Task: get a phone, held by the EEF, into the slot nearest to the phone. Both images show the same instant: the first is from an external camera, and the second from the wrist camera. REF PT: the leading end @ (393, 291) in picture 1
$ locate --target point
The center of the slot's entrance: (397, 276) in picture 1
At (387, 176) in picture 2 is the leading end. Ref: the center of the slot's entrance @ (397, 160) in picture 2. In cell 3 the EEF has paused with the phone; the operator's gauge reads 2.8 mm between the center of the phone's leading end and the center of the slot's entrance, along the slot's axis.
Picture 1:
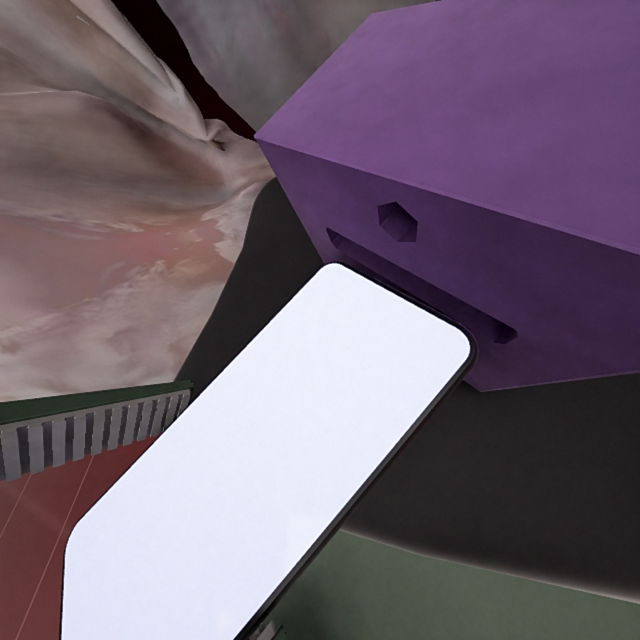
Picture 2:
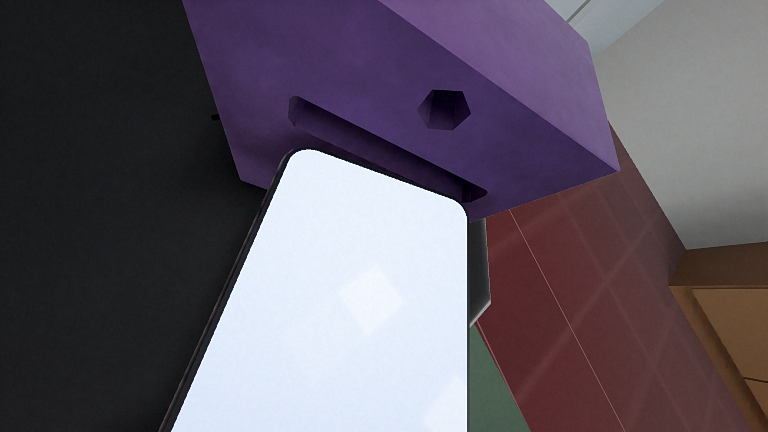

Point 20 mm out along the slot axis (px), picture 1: (360, 316)
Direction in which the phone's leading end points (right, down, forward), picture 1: [0.68, -0.73, 0.08]
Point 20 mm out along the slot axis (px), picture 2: (385, 211)
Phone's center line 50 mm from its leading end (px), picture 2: (360, 321)
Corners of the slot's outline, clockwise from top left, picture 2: (289, 91), (491, 192), (465, 204), (287, 123)
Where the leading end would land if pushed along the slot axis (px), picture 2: (388, 170)
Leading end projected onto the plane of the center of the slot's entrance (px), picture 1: (398, 286)
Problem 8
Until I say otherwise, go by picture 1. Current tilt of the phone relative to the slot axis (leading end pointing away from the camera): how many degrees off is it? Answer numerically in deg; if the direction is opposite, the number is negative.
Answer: 3
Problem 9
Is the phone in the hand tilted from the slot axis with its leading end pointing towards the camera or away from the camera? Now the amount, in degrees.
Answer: Away, 3°
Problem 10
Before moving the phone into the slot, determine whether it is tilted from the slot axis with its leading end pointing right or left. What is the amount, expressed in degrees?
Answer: 0°
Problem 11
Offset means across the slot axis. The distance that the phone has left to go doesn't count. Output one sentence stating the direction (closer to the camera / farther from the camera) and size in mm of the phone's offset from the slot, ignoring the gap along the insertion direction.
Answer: The phone is 6.7 mm farther from the camera.
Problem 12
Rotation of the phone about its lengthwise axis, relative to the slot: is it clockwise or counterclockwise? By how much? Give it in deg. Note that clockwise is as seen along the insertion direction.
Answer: Counterclockwise, 5°
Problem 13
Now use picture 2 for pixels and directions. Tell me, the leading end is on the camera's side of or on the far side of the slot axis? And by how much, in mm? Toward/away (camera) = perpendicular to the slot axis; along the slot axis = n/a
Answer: Far side, 6.9 mm
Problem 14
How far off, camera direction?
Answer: 6.9 mm too far from the camera.
